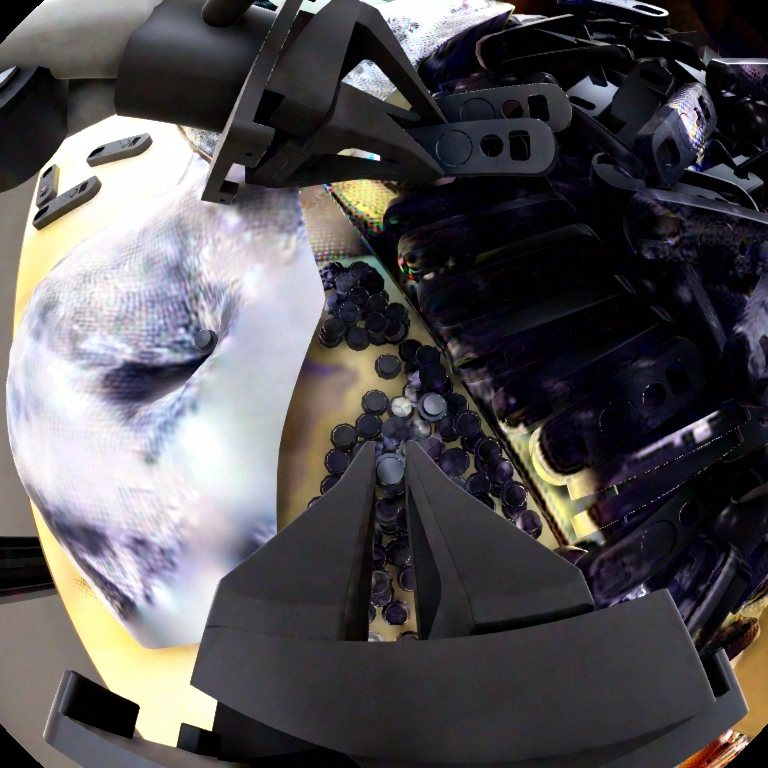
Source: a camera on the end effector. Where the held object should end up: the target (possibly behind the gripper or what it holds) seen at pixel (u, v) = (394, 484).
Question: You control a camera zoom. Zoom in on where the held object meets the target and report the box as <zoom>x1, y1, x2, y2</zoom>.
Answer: <zoom>340, 420, 440, 520</zoom>
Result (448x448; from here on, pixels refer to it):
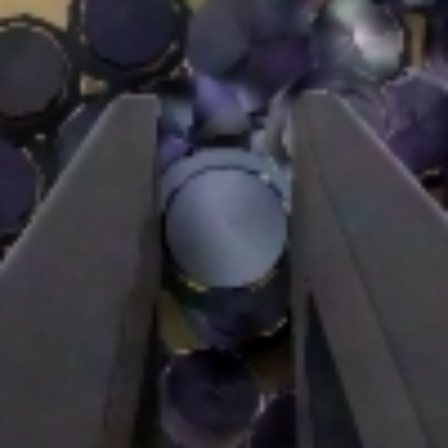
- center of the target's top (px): (245, 290)
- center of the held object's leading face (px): (223, 232)
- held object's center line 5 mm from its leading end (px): (226, 228)
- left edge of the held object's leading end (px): (139, 232)
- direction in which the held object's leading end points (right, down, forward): [-0.02, 0.32, 0.95]

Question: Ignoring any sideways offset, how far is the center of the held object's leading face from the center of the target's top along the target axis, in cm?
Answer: Hard to tell from nearly end-on: probably 2.30 to 4.00 cm. A side view would settle it.

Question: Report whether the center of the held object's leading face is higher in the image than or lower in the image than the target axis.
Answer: higher

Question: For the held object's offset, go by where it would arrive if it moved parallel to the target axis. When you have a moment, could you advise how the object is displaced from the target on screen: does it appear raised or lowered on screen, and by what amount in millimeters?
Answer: Raised, 3.8 mm

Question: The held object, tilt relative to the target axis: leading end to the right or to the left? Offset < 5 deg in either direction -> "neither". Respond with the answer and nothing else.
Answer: neither

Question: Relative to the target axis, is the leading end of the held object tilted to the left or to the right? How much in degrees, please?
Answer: 0 deg

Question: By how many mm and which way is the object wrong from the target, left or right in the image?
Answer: 3.3 mm left
